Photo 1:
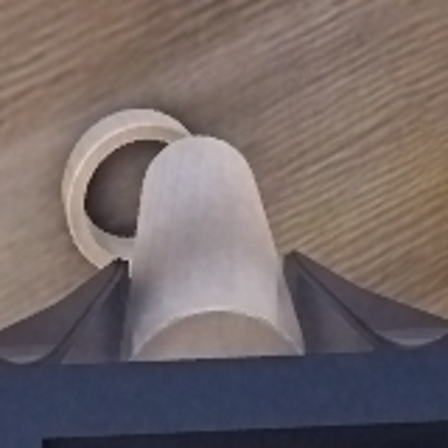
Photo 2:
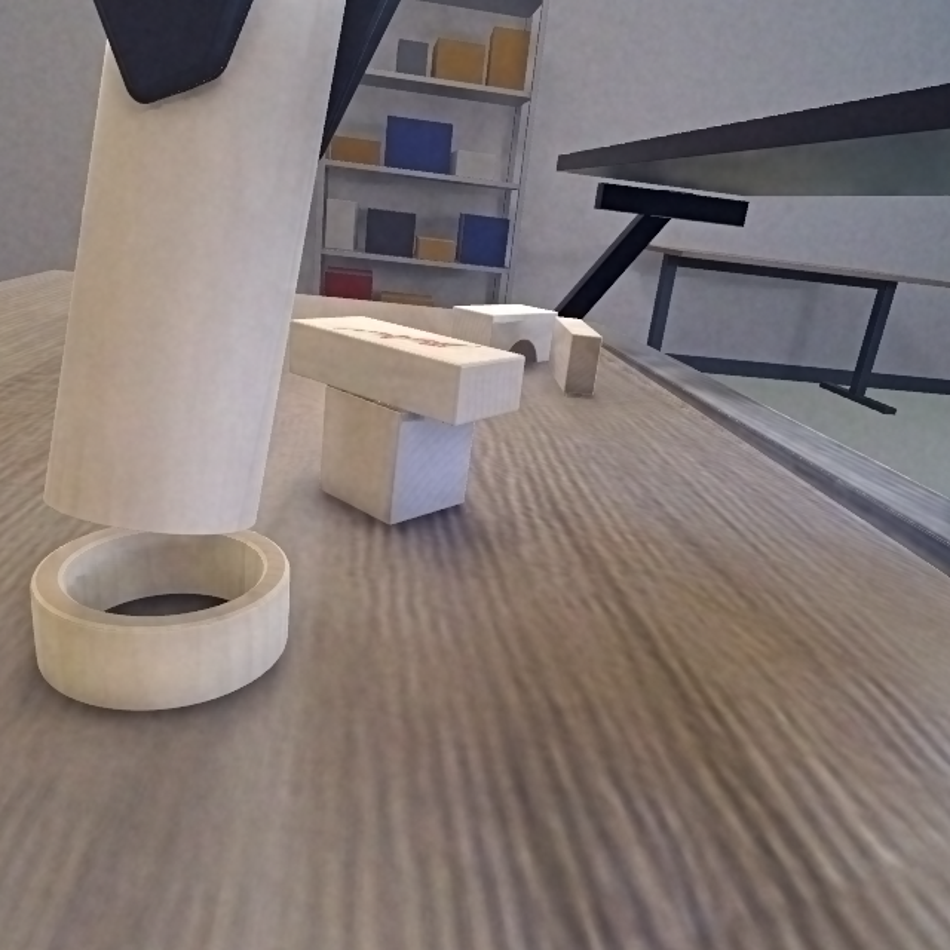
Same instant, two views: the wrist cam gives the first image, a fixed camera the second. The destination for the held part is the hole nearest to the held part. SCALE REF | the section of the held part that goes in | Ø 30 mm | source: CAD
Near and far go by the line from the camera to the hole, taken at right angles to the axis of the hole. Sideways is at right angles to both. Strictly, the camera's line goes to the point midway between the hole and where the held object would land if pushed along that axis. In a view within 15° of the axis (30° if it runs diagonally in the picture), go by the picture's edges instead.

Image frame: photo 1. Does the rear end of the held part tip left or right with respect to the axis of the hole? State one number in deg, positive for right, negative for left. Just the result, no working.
-11
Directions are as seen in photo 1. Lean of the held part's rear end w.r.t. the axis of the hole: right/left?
Left
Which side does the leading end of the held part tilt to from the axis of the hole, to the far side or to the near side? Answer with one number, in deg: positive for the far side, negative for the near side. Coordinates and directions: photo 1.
9
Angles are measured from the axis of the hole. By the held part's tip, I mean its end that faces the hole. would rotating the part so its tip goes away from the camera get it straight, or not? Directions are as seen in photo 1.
no
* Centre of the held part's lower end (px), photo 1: (199, 194)
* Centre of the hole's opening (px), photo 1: (143, 199)
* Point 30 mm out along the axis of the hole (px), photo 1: (167, 247)
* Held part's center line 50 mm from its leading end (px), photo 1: (205, 284)
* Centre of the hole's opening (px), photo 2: (168, 564)
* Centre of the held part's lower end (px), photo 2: (155, 508)
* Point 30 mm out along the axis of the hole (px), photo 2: (163, 400)
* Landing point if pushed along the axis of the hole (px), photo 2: (158, 602)
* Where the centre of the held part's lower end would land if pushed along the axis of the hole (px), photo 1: (184, 172)
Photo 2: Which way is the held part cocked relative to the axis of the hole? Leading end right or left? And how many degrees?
Left, 9°
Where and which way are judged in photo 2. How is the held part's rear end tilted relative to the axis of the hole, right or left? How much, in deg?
Right, 9°
